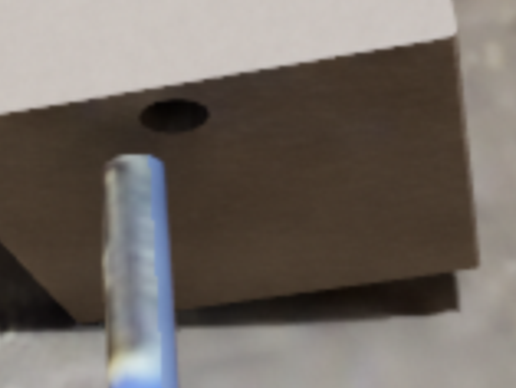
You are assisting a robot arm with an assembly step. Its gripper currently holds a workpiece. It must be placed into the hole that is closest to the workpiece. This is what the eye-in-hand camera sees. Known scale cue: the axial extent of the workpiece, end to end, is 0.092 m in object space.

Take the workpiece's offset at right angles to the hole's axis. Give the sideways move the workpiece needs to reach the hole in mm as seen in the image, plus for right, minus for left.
+6 mm

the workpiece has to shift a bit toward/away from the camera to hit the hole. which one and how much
toward, 5 mm

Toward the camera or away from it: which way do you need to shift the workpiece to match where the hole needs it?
Toward

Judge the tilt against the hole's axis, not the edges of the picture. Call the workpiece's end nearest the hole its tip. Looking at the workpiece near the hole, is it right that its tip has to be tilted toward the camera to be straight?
Yes

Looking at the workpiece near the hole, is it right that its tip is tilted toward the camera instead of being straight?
No
